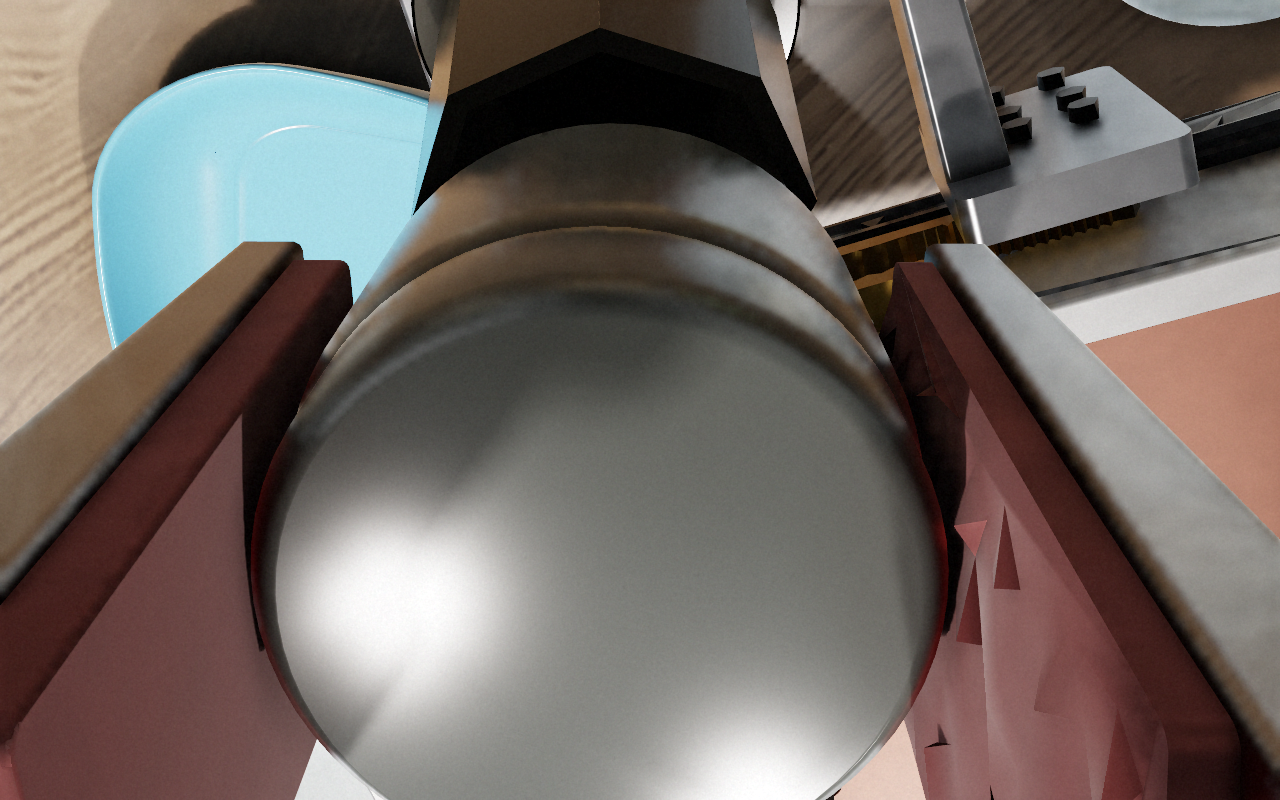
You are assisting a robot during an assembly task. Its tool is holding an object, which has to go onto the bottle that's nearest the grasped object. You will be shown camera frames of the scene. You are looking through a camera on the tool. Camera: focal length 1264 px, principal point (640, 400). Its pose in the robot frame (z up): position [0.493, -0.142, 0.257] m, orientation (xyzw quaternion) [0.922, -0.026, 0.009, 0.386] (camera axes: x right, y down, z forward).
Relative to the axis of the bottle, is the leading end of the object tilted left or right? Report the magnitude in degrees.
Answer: Right, 2°

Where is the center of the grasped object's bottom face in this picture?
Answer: (615, 375)

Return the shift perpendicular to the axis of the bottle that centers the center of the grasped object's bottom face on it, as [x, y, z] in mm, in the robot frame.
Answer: [0.4, 5.8, 0.0]

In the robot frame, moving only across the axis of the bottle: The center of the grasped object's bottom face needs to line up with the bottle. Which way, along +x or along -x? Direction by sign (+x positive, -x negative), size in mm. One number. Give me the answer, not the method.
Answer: 0.4

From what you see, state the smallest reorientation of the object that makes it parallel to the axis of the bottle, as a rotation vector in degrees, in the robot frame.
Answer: [22, 2, 0]

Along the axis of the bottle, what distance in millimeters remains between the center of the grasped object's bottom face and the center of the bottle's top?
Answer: 8.9 mm

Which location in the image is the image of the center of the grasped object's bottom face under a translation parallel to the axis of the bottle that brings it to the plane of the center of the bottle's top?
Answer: (612, 282)

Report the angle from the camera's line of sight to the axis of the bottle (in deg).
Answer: 37°

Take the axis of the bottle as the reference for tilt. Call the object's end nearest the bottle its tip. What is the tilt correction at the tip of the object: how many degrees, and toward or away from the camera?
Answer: 22° toward the camera

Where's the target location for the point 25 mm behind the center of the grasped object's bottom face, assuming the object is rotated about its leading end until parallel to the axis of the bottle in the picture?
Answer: (626, 739)

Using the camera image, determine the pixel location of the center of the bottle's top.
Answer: (613, 212)

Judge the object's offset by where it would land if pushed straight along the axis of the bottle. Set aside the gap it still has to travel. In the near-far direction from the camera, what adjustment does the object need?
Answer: Move it nearer the camera.

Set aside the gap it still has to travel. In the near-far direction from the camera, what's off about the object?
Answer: It's too far from the camera.

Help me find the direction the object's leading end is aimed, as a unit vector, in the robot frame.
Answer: [0.03, -0.37, -0.93]
